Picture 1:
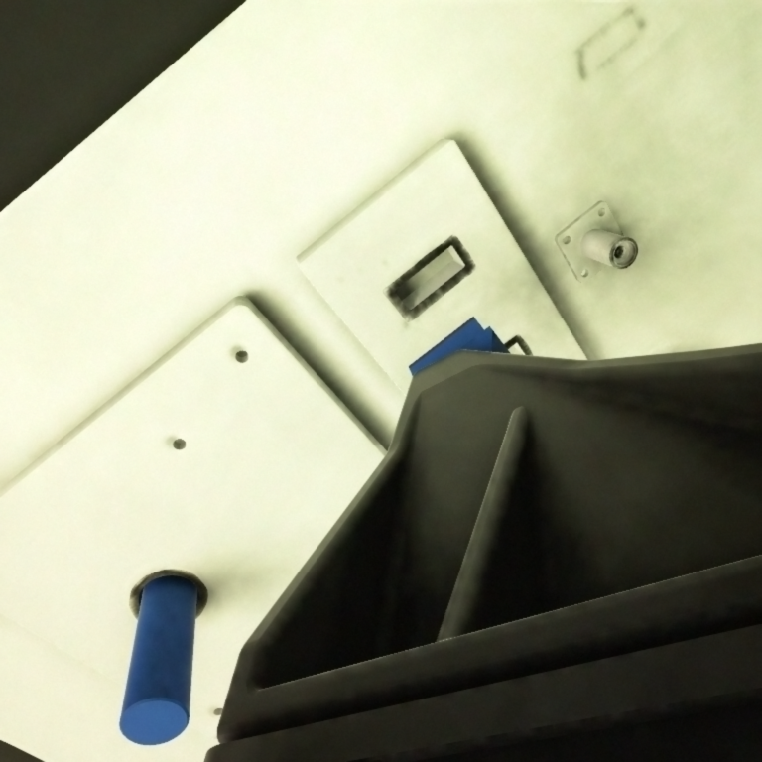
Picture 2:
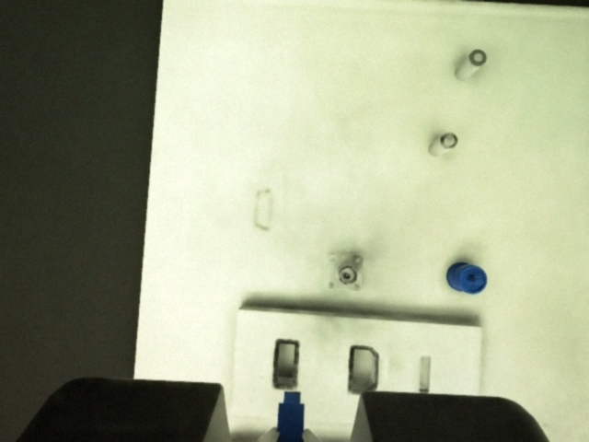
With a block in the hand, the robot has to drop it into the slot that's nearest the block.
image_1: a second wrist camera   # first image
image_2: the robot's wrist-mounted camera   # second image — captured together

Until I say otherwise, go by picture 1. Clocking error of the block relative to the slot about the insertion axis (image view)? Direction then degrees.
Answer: CCW 3 deg
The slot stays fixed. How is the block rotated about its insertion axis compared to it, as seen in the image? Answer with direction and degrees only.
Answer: counterclockwise 3 degrees
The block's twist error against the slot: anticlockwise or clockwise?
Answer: The twist error is anticlockwise.
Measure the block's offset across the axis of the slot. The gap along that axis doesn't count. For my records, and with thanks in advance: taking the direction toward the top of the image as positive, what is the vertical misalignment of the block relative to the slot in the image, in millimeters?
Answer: -9 mm
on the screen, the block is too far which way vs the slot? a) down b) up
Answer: a
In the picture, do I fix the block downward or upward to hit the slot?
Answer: Fix it upward in the picture.
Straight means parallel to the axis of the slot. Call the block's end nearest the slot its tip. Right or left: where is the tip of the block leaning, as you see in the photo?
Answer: right
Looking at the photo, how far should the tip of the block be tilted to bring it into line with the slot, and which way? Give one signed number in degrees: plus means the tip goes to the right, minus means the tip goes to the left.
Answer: -5°
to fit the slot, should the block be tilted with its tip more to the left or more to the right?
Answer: left
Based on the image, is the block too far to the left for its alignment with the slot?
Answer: Yes
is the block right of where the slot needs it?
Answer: no
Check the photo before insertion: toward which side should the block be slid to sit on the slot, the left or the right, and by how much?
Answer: The right, 5 mm
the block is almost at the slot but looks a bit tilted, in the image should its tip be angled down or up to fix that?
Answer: its tip should be angled down.
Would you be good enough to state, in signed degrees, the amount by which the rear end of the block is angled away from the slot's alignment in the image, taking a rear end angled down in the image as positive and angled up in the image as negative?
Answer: +4°
